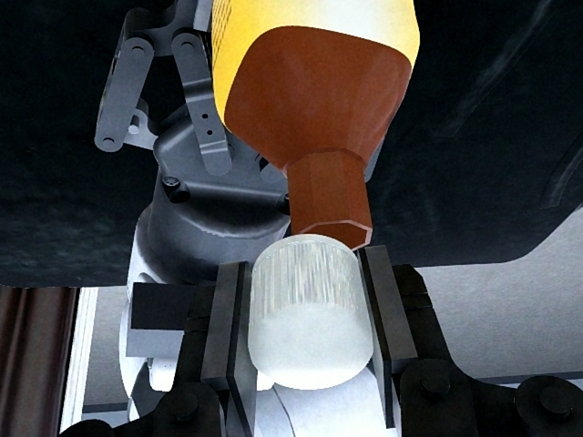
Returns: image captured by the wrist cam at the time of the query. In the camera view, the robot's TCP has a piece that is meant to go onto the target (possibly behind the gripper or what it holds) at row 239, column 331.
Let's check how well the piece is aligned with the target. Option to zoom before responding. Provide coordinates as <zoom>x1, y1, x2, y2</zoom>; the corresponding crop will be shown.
<zoom>180, 160, 440, 420</zoom>
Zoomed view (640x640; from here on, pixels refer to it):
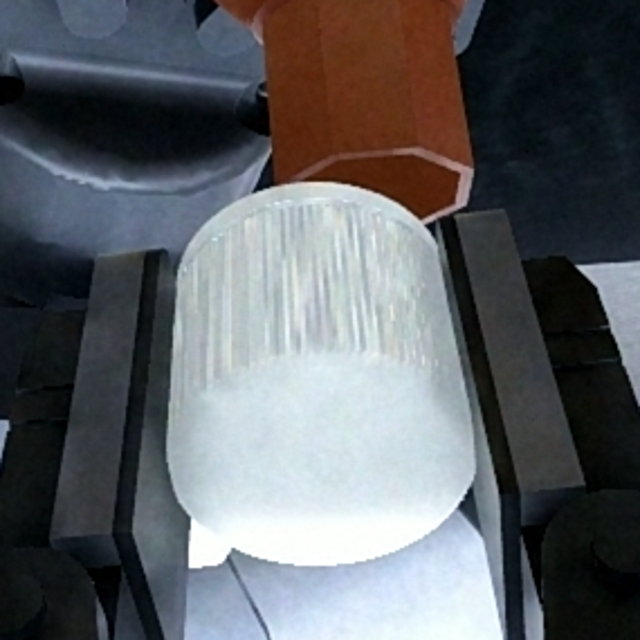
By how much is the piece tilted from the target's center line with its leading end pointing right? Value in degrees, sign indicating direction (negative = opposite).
0
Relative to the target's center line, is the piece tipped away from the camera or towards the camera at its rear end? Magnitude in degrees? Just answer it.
towards, 27°
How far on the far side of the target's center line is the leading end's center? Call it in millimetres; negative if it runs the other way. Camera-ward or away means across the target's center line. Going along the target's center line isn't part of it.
-1
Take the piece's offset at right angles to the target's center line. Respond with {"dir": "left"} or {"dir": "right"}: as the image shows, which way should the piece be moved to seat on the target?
{"dir": "right"}
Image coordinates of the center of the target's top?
(372, 196)
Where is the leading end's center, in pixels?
(311, 289)
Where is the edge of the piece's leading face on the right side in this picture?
(446, 276)
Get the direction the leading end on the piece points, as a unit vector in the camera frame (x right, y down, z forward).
[-0.02, -0.57, 0.82]
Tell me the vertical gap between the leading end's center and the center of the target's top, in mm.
11 mm
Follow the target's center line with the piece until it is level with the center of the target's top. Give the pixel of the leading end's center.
(303, 200)
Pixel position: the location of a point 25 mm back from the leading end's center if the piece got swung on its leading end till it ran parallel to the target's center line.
(331, 525)
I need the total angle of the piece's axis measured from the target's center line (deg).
27°
